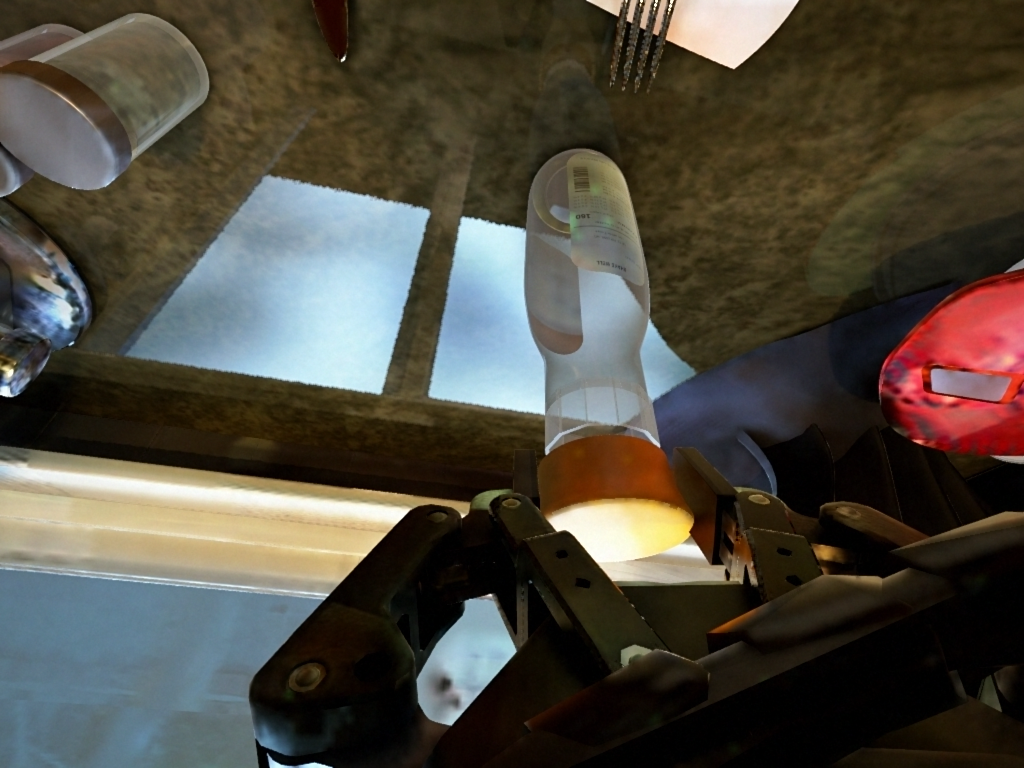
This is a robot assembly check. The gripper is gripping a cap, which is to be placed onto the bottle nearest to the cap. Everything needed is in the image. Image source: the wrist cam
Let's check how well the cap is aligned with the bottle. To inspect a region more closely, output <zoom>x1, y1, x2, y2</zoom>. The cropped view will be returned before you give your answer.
<zoom>530, 370, 740, 580</zoom>
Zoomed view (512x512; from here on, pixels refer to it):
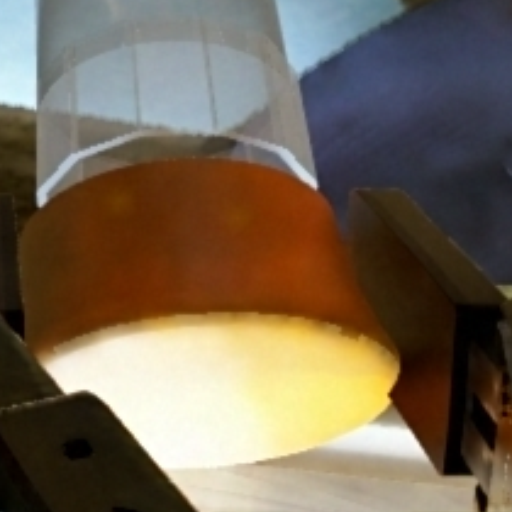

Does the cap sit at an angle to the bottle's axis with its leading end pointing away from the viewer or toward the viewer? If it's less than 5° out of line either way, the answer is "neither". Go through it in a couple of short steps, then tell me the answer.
Leading end at x=174, y=241
20 mm back along its center line: x=192, y=374
If it were straight, that would be at x=186, y=373
The difference has a component of 1.8 px away from the viewer
At about 3.15 px/mm, that's 1.8 / 3.15 = 0.6 mm
Its back end leans asin(0.6 / 20) = 2° that way, so its leading end points toward the viewer
=> neither

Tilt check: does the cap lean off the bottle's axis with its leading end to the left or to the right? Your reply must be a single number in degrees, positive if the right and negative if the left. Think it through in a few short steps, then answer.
Leading end at x=174, y=241
20 mm back along its center line: x=192, y=374
If it were straight, that would be at x=186, y=373
The difference has a component of 5.8 px to the right
At about 7.62 px/mm, that's 5.8 / 7.62 = 0.8 mm
Its back end leans asin(0.8 / 20) = 2° that way, so its leading end points to the left
=> -2

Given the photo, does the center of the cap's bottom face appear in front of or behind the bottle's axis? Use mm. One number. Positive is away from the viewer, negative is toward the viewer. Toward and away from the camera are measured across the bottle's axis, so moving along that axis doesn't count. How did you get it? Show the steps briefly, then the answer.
Leading end at x=174, y=241, bottle at x=174, y=208
Gap along the axis ≈ 5.6 mm
Pushed straight on, it lands at x=171, y=208
Its miss has a component of 0.1 px away from the viewer
Scale that way ≈ 3.58 px/mm
Offset = 0.1 / 3.58 = 0.0 mm
=> 0.0
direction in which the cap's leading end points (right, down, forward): [0.00, -0.78, 0.63]
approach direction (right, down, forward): [0.04, -0.76, 0.64]
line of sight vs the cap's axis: 62°
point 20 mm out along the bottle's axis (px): x=185, y=334
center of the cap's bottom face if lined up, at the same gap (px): x=177, y=241
